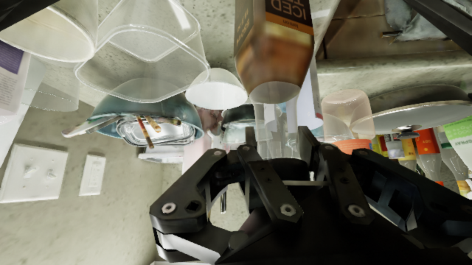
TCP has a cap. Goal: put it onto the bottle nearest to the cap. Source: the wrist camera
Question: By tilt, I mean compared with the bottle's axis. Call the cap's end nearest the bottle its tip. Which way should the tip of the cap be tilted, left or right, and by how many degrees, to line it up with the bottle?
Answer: Right, 2 degrees
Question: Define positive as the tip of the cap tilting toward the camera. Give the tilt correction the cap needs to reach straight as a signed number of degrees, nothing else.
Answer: 13
